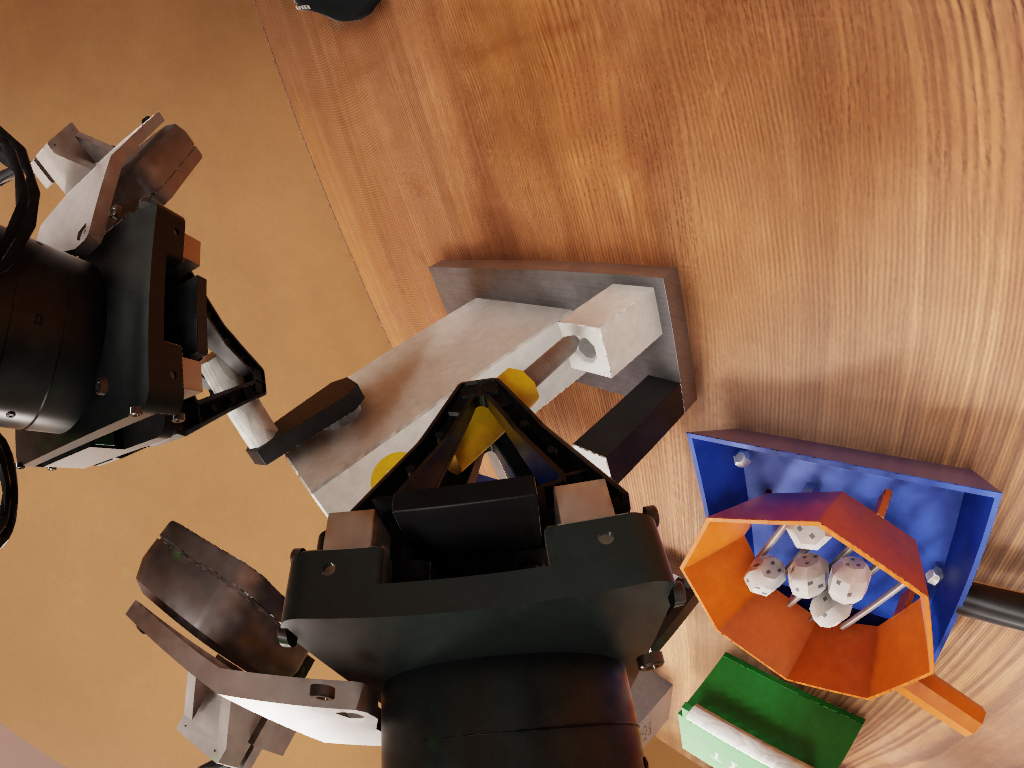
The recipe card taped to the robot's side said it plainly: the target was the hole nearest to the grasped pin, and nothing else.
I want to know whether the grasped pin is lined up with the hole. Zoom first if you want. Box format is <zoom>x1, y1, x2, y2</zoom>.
<zoom>510, 270, 630, 390</zoom>
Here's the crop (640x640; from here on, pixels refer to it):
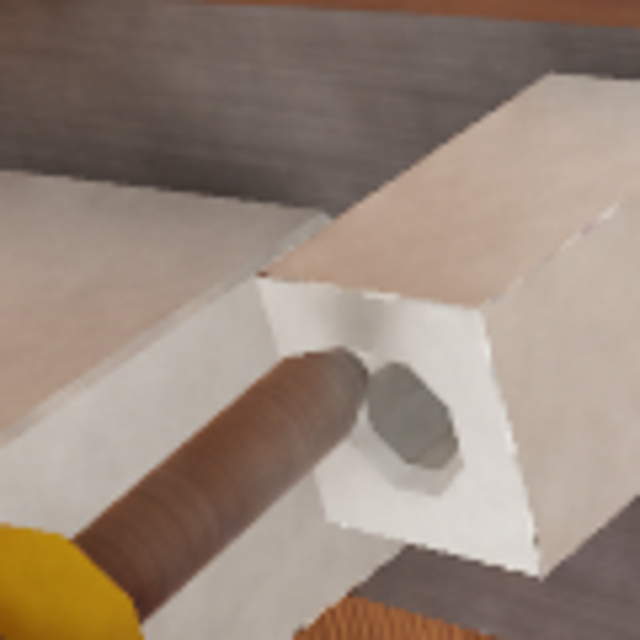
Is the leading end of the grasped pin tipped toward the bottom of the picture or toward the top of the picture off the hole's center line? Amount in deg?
4 deg up
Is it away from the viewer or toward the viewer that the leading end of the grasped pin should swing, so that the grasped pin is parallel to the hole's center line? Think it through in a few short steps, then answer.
Leading end at [348, 368]
30 mm back along its center line: [115, 573]
If it were straight, that would be at [79, 567]
The difference has a component of 22.0 px toward the viewer
At about 6.73 px/mm, that's 22.0 / 6.73 = 3.3 mm
Its back end leans asin(3.3 / 30) = 6° that way, so its leading end points away from the viewer
Final answer: toward
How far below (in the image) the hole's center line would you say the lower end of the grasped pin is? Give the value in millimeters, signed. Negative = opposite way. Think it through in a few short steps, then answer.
Leading end at [348, 368], hole at [397, 424]
Gap along the axis ≈ 1.7 mm
Pushed straight in, it lands at [362, 358]
Its miss has a component of 73.7 px toward the top of the picture
Scale that way ≈ 12.63 px/mm
Offset = 73.7 / 12.63 = 5.8 mm
Final answer: -5.8
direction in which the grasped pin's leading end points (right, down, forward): [0.63, -0.55, 0.55]
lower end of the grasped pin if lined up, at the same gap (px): [383, 434]
